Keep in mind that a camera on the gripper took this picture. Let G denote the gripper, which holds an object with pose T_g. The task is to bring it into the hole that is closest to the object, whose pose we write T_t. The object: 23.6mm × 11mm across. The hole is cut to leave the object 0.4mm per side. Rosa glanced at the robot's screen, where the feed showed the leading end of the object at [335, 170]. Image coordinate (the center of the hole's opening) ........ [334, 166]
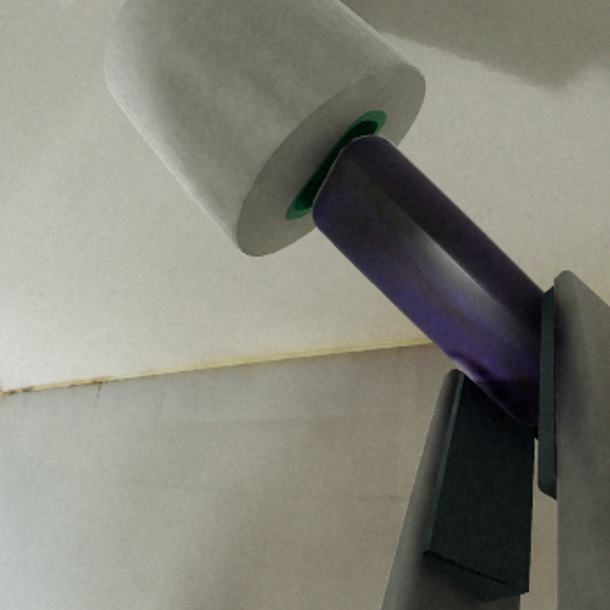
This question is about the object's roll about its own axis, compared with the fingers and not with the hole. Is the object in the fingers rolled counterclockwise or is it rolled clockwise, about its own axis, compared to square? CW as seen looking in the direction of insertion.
counterclockwise
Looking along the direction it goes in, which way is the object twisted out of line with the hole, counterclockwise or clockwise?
It's twisted 18° counterclockwise out of line.
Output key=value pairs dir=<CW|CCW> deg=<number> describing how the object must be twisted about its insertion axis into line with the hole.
dir=CW deg=18
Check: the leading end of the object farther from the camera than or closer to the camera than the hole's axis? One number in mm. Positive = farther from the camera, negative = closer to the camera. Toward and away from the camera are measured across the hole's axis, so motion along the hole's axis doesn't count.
-3.7
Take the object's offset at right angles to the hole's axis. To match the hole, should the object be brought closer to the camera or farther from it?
Farther
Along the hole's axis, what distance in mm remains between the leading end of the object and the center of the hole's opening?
2.2 mm
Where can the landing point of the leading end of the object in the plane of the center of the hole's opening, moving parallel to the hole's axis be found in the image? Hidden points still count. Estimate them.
[328, 163]
